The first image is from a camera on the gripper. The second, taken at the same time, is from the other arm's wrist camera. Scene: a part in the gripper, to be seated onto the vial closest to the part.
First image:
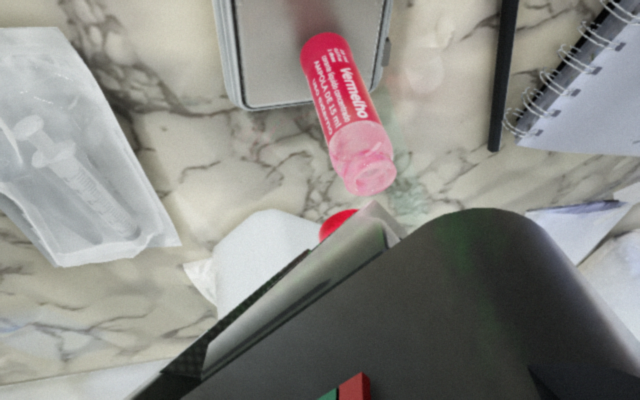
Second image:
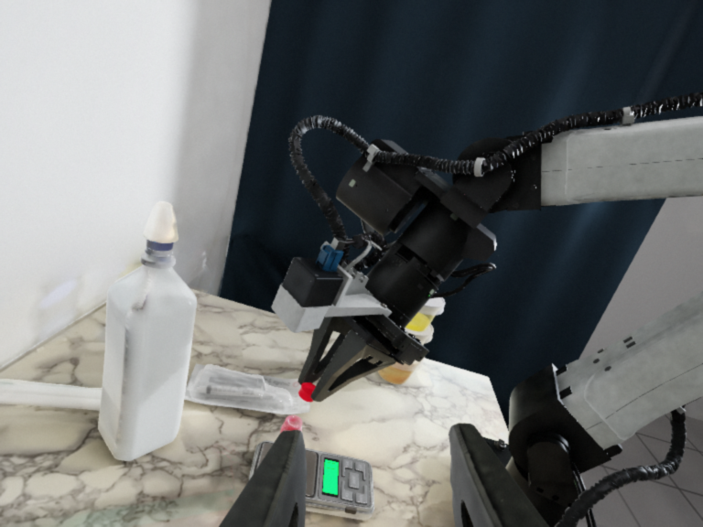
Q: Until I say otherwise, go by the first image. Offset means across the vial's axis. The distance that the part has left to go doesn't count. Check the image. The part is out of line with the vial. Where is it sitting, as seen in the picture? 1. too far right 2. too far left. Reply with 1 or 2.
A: 2

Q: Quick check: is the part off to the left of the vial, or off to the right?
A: It's off to the left.

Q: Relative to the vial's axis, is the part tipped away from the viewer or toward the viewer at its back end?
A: toward

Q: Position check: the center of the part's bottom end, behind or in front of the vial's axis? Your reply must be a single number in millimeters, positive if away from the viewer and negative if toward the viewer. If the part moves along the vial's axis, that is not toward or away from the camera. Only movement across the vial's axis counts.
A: -8.7

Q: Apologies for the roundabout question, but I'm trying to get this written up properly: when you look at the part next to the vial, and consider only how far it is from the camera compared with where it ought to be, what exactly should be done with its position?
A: Move it farther from the camera

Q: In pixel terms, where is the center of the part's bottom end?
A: (349, 232)

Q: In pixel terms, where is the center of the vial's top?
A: (371, 180)

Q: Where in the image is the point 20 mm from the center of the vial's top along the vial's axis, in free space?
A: (392, 237)

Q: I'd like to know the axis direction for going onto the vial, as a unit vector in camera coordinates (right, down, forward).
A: [-0.22, -0.78, 0.58]

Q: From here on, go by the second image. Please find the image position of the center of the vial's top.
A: (294, 420)

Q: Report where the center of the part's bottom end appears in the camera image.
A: (306, 395)

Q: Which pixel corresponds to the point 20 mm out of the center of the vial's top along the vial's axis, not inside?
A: (298, 403)

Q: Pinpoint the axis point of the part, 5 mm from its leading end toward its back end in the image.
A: (308, 391)

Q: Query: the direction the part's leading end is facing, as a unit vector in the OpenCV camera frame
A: [-0.50, 0.84, 0.23]

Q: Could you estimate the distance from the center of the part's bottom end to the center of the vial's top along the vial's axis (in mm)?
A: 19.5

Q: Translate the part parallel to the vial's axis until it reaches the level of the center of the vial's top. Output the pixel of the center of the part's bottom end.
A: (301, 412)

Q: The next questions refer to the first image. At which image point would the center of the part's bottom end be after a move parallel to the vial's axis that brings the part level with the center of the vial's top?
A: (331, 175)
